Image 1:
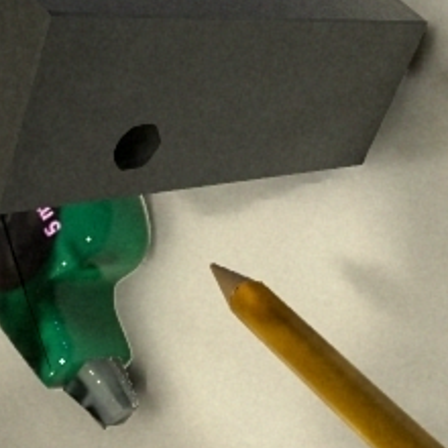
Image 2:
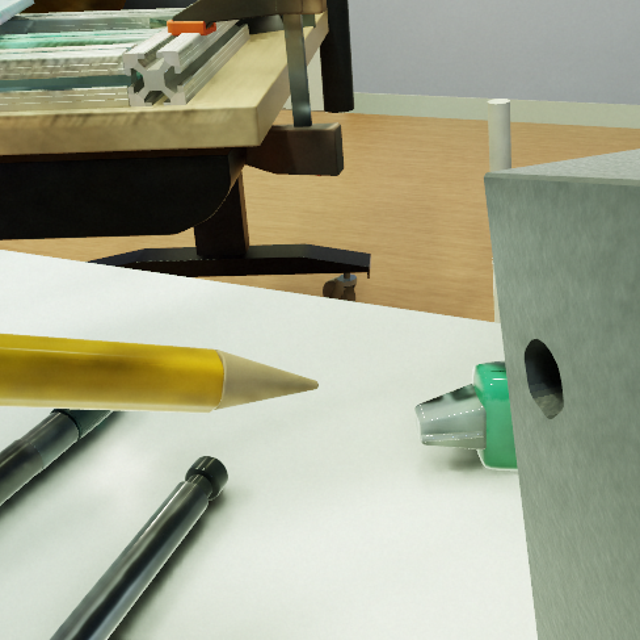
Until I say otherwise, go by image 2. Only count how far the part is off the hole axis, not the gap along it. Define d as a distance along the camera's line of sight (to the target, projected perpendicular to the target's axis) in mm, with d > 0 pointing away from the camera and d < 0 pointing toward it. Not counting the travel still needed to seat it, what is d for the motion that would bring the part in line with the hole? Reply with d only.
-3
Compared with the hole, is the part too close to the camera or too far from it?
Too far
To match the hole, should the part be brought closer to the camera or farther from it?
Closer
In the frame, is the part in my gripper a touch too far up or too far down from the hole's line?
up
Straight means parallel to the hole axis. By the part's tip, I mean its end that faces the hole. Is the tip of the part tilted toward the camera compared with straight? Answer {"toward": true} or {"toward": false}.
{"toward": false}
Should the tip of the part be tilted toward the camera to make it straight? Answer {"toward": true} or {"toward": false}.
{"toward": true}
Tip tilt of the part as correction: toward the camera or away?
As correction, the tip should be tilted 20° toward the camera.
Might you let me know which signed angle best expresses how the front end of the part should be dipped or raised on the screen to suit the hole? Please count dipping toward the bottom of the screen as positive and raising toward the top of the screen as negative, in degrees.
-12°
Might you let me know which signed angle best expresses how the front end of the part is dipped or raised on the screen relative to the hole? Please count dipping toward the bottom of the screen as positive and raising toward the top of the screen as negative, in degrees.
+12°
